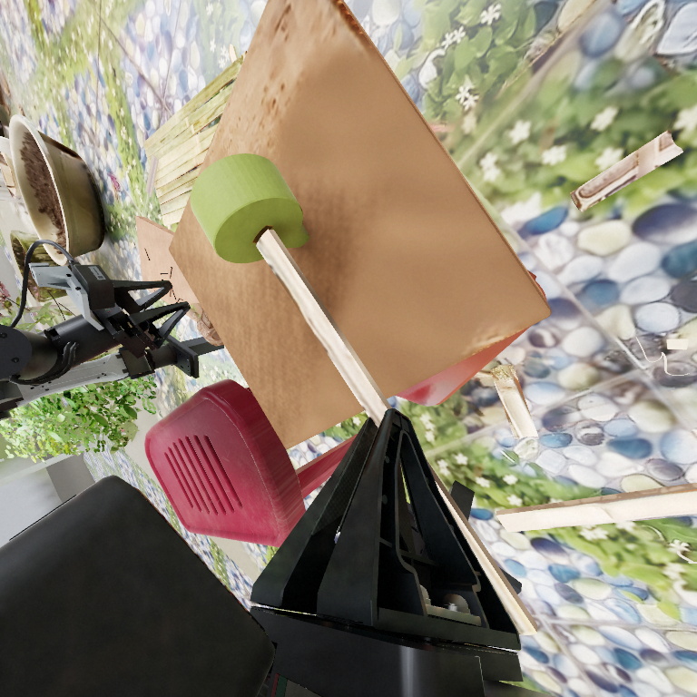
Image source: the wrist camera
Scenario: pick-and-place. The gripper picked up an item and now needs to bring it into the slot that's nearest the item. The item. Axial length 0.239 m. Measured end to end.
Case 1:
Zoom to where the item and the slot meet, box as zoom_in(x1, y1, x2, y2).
zoom_in(230, 210, 330, 310)
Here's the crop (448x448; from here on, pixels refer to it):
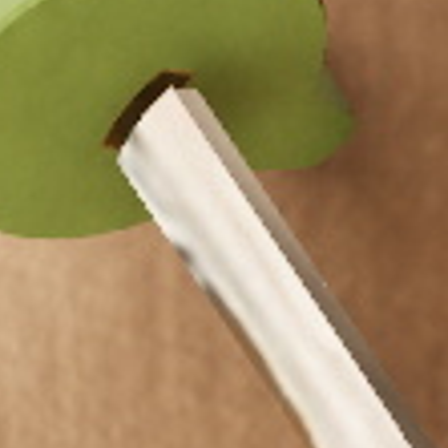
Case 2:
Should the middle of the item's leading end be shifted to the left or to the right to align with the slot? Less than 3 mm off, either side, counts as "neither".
neither
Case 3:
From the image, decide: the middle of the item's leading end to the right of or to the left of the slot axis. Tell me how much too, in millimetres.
0.0 mm
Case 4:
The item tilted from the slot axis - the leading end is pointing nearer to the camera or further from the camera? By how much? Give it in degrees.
0°
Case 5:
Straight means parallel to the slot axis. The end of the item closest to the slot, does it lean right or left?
It leans left.
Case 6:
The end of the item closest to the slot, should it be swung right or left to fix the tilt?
It should be swung right.
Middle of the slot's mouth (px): (143, 111)
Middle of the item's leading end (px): (152, 126)
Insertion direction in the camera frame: [-0.50, -0.86, 0.05]
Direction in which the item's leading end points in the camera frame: [-0.55, -0.83, 0.04]
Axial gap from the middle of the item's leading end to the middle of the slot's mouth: 2.2 mm
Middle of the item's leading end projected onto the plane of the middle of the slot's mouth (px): (143, 111)
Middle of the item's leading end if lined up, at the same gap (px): (152, 126)
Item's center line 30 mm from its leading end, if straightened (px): (275, 338)
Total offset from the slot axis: 0.1 mm
